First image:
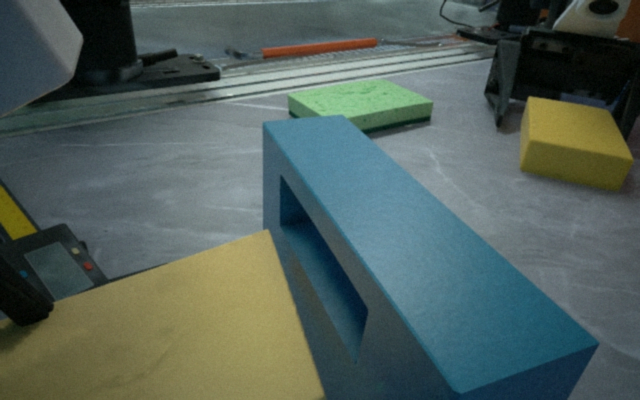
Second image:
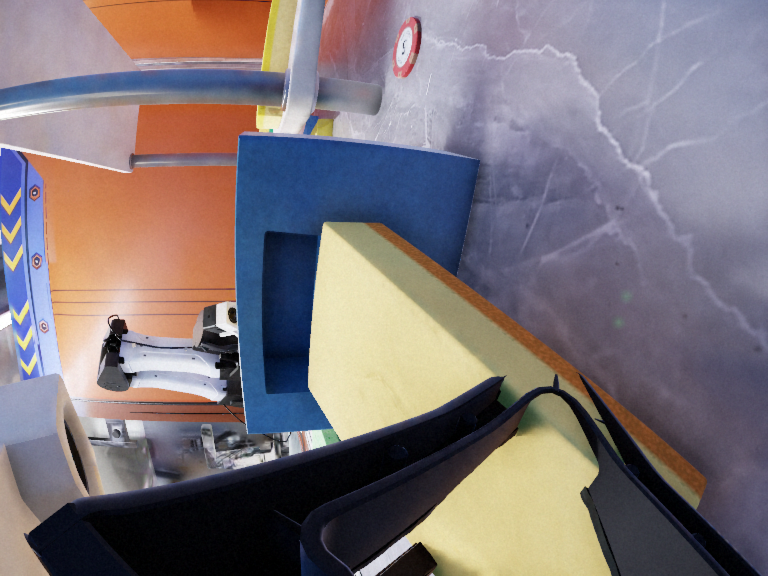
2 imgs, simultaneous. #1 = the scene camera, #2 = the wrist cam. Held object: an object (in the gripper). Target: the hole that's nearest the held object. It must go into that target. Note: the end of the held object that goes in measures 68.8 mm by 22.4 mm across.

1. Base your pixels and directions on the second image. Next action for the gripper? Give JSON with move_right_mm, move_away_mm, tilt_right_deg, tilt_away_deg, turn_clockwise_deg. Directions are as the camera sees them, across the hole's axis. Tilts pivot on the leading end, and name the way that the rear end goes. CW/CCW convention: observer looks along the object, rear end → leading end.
{"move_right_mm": -17.6, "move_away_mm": 3.1, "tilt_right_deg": -13, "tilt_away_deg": -9, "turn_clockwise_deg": 0}
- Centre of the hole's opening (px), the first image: (313, 256)
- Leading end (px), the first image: (300, 316)
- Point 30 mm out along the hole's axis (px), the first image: (216, 276)
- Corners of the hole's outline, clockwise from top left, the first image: (280, 172), (368, 306), (358, 369), (279, 224)
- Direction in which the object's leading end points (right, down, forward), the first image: [0.94, -0.31, 0.13]
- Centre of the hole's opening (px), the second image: (292, 321)
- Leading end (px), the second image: (339, 310)
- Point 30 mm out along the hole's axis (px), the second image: (302, 370)
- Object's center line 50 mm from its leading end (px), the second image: (420, 407)
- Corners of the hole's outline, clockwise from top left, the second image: (262, 231), (330, 233), (318, 391), (264, 394)
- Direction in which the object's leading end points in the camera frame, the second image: [-0.51, -0.48, 0.71]
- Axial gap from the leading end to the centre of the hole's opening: 6.8 mm
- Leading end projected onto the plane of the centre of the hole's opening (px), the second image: (336, 301)
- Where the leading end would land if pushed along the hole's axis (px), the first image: (320, 311)
